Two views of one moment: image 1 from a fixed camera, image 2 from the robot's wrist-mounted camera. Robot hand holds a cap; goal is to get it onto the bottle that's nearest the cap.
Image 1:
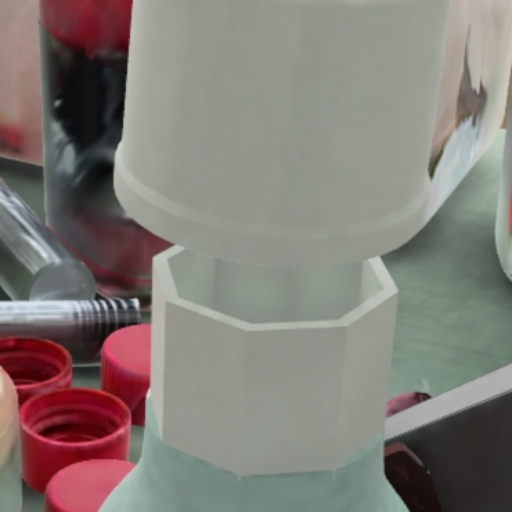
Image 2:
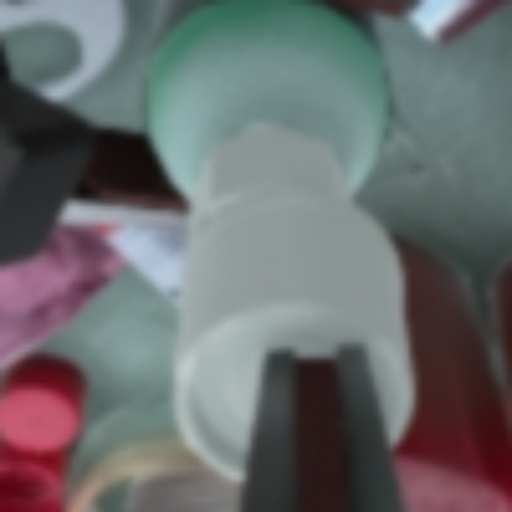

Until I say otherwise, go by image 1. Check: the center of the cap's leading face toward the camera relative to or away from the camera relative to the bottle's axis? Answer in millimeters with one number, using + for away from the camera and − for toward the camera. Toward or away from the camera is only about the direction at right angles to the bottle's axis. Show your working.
Image 1: leading end at (269, 203), bottle at (274, 273)
Image 2: leading end at (291, 280), bottle at (273, 252)
Let g be the gap along the axis, d the offset away from image 1's camera, and s the offset to the right in image 1
s ≈ -1.0 mm
In image 1 it looks 6.9 mm out along the axis: 0.9 g + 0.44 d = 6.9
In image 2 it looks 2.3 mm across the axis (right is positive): -0.59 d - 0.81 s = 2.3
Solving: g = 8.9 mm, d = -2.5 mm
Final answer: -2.5
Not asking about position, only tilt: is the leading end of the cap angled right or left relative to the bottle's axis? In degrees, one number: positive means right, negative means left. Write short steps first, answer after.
Leading end at (269, 203)
20 mm back along its center line: (290, 9)
If it were straight, that would be at (280, 7)
The difference has a component of 9.5 px right
At about 10.7 px/mm, that's 9.5 / 10.7 = 0.9 mm
Its tail end leans asin(0.9 / 20) = 3° that way, so its leading end points left
Final answer: -3
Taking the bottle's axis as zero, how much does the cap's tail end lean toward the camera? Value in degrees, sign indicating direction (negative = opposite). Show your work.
If it were straight, the cap would be seen about 66° from end-on
It's seen about 65° from end-on
Its tail end leans 66 - 65 = 1° toward the camera, so its leading end points away from the camera
Final answer: 1
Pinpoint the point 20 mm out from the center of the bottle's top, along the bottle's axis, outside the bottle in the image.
(286, 89)
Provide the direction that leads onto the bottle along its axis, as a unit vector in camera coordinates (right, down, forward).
[-0.03, 0.86, 0.51]
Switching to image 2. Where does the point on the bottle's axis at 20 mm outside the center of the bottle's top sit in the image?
(277, 340)
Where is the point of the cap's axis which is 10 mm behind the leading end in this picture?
(292, 322)
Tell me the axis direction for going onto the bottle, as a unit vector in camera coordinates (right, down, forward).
[-0.05, -0.47, 0.88]
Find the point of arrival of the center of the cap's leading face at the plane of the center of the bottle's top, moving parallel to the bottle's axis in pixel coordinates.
(289, 243)
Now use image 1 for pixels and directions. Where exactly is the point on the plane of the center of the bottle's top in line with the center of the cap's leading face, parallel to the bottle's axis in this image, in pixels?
(264, 284)
